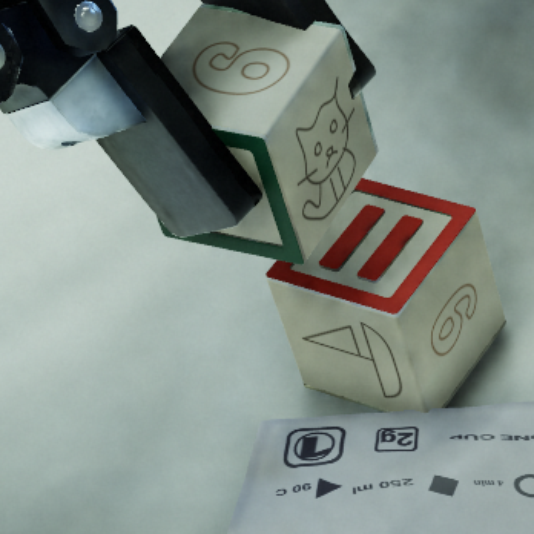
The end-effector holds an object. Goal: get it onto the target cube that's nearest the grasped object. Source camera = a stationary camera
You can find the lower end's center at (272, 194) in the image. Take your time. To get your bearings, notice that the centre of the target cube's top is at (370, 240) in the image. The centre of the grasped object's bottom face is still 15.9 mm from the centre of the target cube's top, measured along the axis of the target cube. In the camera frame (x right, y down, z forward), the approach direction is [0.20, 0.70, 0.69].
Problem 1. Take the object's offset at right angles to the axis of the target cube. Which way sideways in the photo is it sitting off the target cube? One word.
left

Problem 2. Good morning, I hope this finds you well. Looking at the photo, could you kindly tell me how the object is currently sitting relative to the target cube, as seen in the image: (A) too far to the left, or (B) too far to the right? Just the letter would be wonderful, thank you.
A

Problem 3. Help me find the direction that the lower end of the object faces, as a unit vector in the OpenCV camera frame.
[0.18, 0.70, 0.69]

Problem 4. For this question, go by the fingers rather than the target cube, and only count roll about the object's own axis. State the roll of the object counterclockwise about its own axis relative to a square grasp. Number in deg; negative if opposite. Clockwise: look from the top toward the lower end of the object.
9

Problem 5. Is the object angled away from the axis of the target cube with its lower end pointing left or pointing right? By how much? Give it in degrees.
1 degree left

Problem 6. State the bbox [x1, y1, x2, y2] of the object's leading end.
[162, 127, 380, 265]

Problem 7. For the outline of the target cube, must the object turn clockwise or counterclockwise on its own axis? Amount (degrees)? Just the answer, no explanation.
6 degrees clockwise

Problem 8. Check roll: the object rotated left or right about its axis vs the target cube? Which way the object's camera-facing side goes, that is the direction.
right

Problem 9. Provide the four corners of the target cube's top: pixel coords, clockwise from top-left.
(346, 171), (478, 206), (396, 314), (262, 275)

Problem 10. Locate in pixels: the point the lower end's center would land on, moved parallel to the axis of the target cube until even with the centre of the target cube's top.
(293, 256)

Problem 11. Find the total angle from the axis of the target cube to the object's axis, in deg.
1
